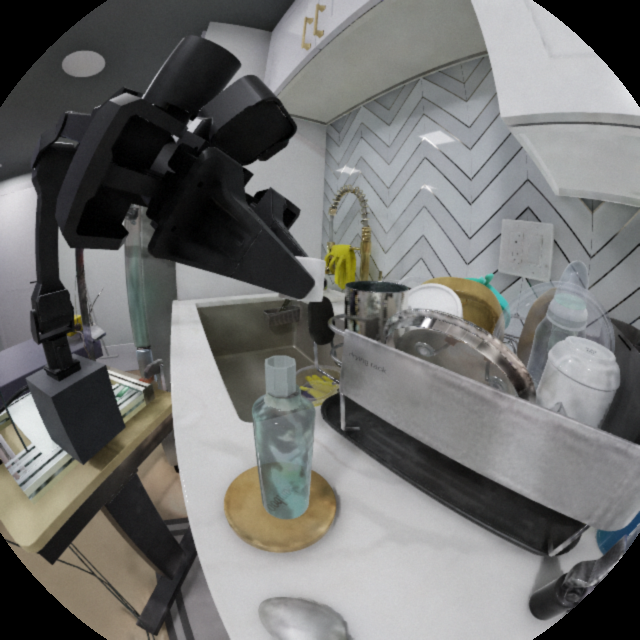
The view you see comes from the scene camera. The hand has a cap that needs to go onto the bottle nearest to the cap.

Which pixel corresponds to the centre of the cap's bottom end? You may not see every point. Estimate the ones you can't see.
(300, 299)
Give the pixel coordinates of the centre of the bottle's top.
(280, 361)
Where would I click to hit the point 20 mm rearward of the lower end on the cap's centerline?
(304, 260)
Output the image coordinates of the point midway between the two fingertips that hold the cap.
(316, 292)
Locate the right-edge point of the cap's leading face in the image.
(322, 301)
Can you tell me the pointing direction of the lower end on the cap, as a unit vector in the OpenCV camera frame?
[-0.11, 0.98, 0.14]
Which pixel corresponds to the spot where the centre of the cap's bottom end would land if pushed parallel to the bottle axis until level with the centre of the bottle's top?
(298, 359)
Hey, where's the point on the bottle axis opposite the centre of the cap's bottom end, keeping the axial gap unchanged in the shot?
(279, 300)
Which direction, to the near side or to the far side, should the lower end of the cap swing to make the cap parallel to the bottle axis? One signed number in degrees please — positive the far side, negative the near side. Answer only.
8
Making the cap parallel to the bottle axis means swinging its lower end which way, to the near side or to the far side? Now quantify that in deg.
Far side, 8 degrees
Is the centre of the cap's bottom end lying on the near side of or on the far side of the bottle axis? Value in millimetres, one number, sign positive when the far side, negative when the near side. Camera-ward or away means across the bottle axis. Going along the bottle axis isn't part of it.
3.0
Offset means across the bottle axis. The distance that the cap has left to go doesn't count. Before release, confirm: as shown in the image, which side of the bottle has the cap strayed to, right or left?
Right
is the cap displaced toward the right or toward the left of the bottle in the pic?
toward the right
